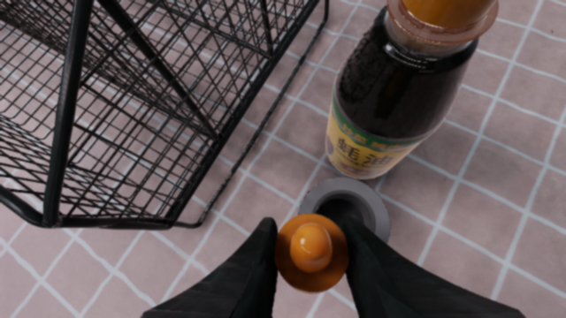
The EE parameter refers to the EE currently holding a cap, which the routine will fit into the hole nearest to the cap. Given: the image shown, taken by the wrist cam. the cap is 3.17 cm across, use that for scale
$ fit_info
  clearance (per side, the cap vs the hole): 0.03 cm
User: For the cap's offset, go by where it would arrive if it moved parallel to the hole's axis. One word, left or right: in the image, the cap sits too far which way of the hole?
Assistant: left
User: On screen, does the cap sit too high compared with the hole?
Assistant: No
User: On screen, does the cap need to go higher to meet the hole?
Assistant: Yes
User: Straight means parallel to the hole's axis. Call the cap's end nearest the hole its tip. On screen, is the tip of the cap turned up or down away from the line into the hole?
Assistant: down
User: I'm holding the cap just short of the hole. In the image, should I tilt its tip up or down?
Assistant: Up
